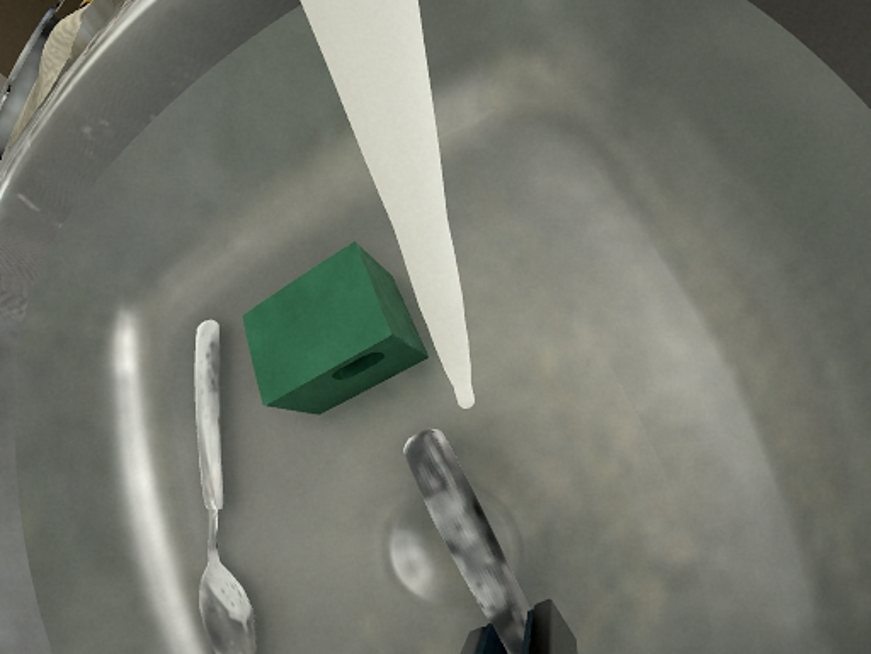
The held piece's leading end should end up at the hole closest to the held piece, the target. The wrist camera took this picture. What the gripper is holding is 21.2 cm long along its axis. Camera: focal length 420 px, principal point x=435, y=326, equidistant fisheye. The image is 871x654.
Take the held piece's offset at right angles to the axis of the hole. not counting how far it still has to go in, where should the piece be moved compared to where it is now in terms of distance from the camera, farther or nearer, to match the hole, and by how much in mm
nearer, 3 mm
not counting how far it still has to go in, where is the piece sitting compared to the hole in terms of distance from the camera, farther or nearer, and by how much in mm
farther, 3 mm
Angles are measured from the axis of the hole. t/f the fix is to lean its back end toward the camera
false
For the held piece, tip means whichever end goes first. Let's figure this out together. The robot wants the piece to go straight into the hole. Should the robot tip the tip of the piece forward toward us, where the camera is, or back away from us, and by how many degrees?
Forward toward us, 7 degrees.
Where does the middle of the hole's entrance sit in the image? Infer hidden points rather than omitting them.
x=358, y=366
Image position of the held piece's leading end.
x=419, y=434
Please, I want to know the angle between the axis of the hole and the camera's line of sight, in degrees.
69°
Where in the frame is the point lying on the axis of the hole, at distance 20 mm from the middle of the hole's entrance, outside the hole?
x=377, y=416
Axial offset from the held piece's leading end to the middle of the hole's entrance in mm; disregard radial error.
31 mm
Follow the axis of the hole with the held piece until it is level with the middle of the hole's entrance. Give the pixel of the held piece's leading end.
x=388, y=358
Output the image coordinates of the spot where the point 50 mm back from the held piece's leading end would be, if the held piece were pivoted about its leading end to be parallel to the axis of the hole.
x=476, y=565
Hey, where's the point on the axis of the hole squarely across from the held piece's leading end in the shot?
x=388, y=445
